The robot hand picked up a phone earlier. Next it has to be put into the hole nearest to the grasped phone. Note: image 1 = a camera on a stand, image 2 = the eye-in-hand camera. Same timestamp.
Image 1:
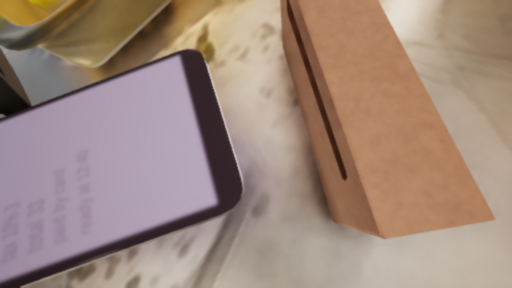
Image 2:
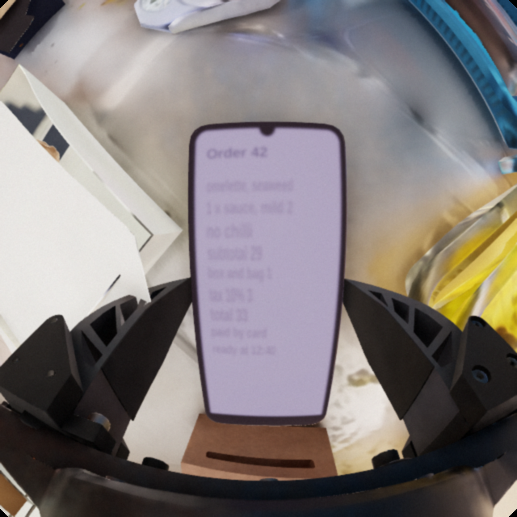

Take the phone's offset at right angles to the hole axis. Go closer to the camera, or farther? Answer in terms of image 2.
Closer.
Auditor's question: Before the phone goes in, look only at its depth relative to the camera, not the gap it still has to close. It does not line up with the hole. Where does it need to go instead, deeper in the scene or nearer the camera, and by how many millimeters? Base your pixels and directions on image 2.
Nearer the camera, 4.9 mm
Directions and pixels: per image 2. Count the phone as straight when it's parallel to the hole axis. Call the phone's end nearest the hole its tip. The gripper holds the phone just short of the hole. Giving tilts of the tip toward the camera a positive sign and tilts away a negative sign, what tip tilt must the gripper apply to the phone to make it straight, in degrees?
+3°
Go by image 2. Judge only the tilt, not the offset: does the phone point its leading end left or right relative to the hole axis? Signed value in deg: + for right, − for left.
8
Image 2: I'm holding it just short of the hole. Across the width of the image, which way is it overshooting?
To the left.
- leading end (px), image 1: [222, 114]
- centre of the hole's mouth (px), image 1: [310, 77]
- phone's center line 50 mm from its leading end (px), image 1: [107, 156]
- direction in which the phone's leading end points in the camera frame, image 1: [0.94, -0.34, -0.02]
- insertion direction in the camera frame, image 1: [0.97, -0.22, -0.10]
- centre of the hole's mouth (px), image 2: [261, 461]
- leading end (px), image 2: [265, 423]
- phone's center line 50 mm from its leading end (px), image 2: [266, 359]
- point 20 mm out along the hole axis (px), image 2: [265, 444]
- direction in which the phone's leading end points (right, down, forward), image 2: [0.00, 0.99, 0.15]
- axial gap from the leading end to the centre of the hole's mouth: 35.8 mm
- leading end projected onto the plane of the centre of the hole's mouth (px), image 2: [257, 455]
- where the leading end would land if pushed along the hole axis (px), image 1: [311, 92]
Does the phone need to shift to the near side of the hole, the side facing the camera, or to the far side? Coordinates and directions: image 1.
near
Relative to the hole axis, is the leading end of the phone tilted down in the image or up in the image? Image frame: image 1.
up
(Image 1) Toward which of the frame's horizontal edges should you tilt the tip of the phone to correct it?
Toward the bottom edge
